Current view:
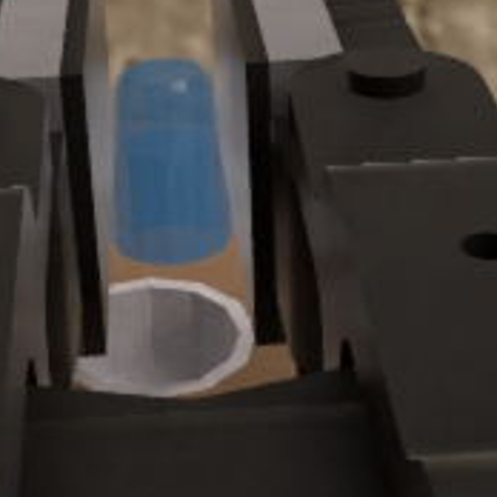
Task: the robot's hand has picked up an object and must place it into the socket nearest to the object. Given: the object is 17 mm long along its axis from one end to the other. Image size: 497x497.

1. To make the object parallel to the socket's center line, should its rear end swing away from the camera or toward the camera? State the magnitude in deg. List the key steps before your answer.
If it were straight, the object would be seen about 58° from end-on
It's seen about 66° from end-on
Its rear end leans 66 - 58 = 8° away from the camera, so its leading end points toward the camera
Final answer: toward, 8°

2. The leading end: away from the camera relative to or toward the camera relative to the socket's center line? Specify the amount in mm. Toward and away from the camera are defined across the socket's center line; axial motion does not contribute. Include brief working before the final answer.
Leading end at [171, 241], socket at [151, 335]
Gap along the axis ≈ 12.0 mm
Pushed straight in, it lands at [176, 345]
Its miss has a component of 11.4 px toward the camera
Scale that way ≈ 5.91 px/mm
Offset = 11.4 / 5.91 = 1.9 mm
Final answer: toward, 1.9 mm

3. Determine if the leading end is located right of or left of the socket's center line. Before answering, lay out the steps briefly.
Leading end at [171, 241], socket at [151, 335]
Gap along the axis ≈ 12.0 mm
Pushed straight in, it lands at [176, 345]
Its miss has a component of 23.9 px right
Scale that way ≈ 10.16 px/mm
Offset = 23.9 / 10.16 = 2.4 mm
Final answer: right
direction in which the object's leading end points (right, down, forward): [0.07, 0.93, 0.36]
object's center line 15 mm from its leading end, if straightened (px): [165, 99]
